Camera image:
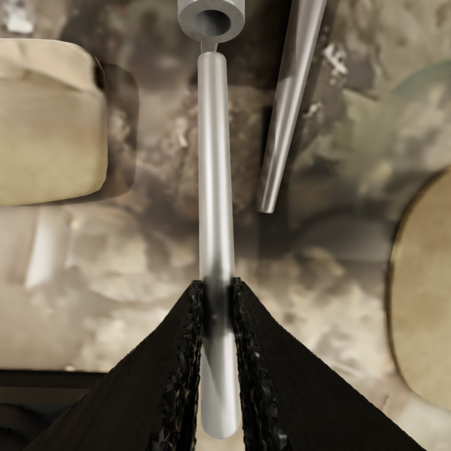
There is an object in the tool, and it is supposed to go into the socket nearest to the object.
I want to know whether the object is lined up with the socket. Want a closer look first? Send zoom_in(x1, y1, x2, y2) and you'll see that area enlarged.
zoom_in(40, 0, 290, 250)
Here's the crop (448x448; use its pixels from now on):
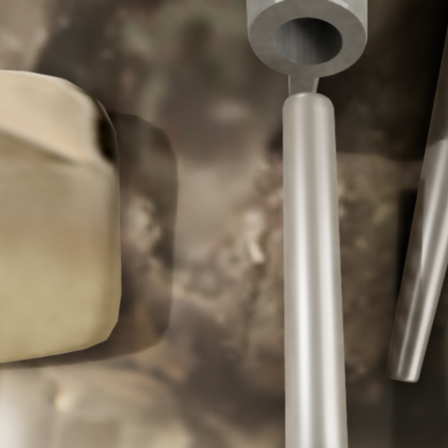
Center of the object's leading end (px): (308, 104)
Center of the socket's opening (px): (308, 43)
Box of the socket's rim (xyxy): [273, 17, 342, 65]
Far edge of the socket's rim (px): (308, 65)
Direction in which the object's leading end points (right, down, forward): [-0.02, -0.99, -0.15]
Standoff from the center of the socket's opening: 9 mm
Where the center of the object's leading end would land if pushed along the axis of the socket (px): (307, 56)
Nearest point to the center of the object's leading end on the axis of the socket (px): (309, 93)
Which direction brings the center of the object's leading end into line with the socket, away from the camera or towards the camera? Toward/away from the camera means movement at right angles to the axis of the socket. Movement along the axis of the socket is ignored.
Towards
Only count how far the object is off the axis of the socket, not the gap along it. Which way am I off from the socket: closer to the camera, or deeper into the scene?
Deeper into the scene.
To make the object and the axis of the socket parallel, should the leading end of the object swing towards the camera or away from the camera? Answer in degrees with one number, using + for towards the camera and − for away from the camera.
0.8
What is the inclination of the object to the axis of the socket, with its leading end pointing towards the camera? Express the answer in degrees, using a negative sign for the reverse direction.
-0.8
